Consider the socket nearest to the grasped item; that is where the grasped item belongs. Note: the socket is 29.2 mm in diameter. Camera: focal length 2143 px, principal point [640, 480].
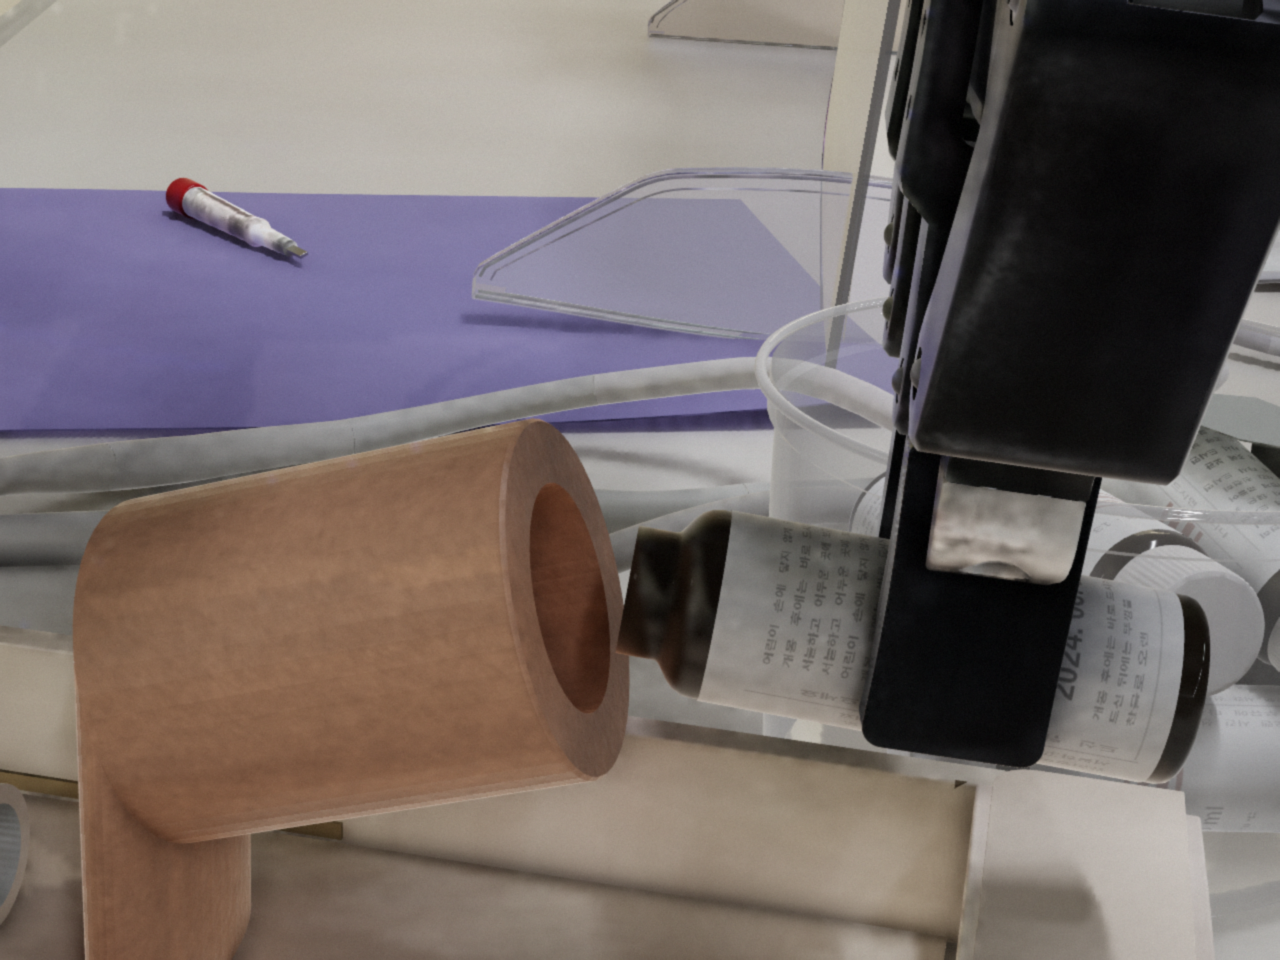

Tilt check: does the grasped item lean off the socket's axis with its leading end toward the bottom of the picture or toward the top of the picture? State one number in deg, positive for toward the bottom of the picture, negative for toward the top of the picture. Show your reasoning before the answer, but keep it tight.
Leading end at [627, 589]
50 mm back along its center line: [1025, 662]
If it were straight, that would be at [1029, 517]
The difference has a component of 145.6 px toward the bottom of the picture
At about 8.32 px/mm, that's 145.6 / 8.32 = 17.5 mm
Its back end leans asin(17.5 / 50) = 20° that way, so its leading end points toward the top of the picture
Answer: -20

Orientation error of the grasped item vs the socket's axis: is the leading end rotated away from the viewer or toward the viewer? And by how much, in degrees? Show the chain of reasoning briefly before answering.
If it were straight, the grasped item would be seen about 74° from end-on
It's seen about 90° from end-on
Its back end leans 90 - 74 = 16° away from the viewer, so its leading end points toward the viewer
Answer: 16 degrees toward
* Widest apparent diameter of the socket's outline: 233 px
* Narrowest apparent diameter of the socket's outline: 71 px
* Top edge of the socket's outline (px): [551, 482]
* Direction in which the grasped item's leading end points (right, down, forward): [-0.98, -0.18, 0.01]
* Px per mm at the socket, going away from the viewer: 2.4
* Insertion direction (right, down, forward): [-0.95, 0.18, 0.26]
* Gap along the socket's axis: 7.6 mm
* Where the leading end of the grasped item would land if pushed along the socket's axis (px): [569, 599]
